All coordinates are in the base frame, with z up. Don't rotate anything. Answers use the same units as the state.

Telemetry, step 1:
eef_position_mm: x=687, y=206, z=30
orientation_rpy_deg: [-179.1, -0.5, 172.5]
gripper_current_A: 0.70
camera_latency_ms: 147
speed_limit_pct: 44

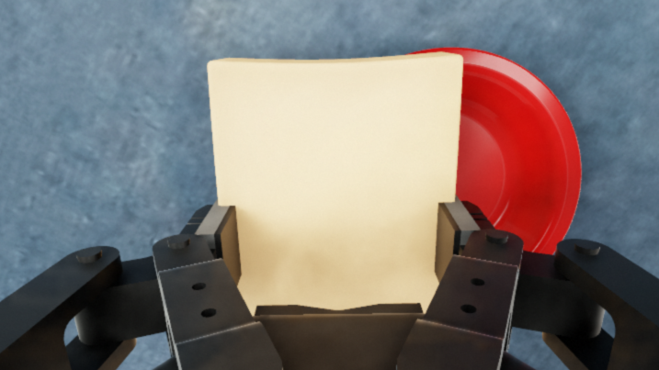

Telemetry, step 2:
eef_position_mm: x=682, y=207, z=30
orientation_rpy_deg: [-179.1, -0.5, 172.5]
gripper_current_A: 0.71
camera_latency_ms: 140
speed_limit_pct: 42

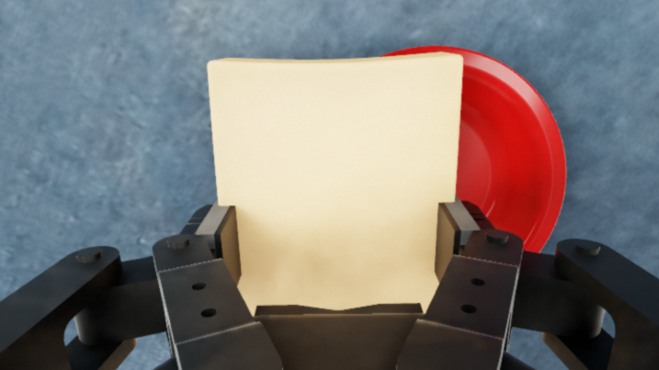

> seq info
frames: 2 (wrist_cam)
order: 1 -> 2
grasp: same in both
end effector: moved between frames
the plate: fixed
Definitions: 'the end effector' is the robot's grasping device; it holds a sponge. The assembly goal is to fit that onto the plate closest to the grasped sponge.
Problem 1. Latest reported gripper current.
0.71 A

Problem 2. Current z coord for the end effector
30 mm

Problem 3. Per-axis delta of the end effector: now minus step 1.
x=-5, y=1, z=0

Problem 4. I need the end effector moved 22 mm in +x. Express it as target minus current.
x=22, y=0, z=0
